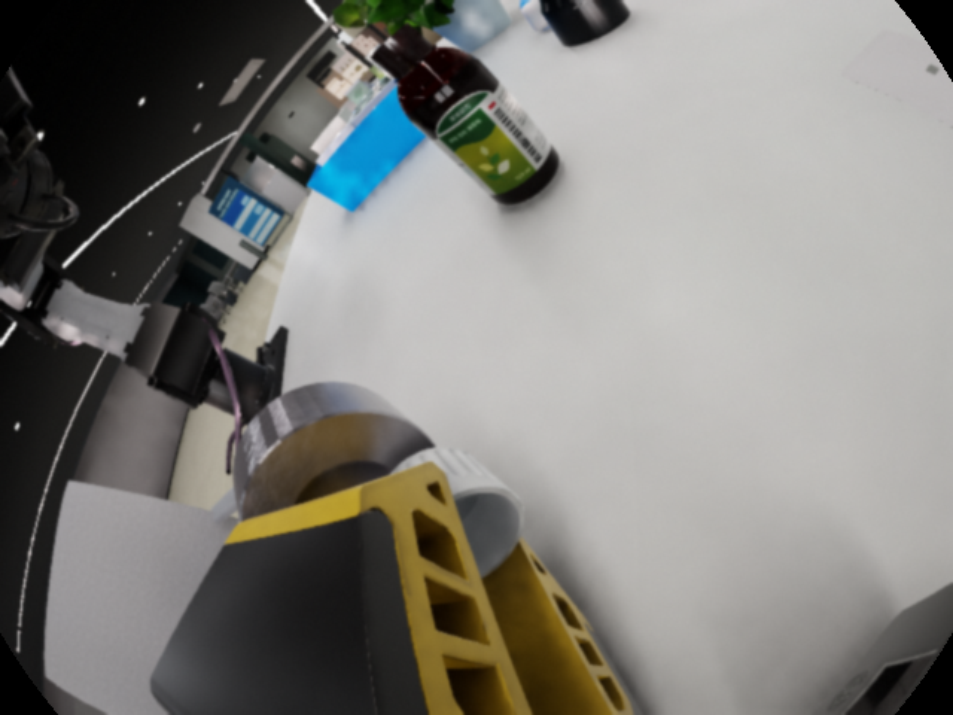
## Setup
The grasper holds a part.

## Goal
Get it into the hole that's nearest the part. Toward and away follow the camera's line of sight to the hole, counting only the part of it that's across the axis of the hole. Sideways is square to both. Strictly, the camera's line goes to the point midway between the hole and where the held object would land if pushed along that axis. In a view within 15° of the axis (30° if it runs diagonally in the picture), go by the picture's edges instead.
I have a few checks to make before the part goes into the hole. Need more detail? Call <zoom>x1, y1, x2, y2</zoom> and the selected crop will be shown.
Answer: <zoom>240, 240, 690, 690</zoom>
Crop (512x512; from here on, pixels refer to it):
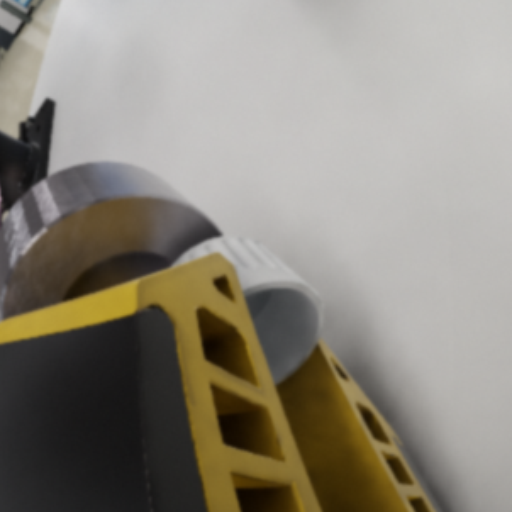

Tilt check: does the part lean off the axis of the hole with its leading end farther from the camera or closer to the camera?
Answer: Farther

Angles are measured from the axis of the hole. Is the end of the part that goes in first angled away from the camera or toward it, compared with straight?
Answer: away

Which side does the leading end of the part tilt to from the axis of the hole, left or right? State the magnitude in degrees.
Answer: 7 deg right

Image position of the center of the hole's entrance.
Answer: (127, 312)

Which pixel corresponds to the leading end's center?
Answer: (219, 289)

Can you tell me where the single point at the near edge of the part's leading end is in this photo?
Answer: (189, 245)

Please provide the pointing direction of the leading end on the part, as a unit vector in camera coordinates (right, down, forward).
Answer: [-0.47, -0.25, 0.85]

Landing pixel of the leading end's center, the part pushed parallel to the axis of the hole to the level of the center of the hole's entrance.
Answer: (210, 280)
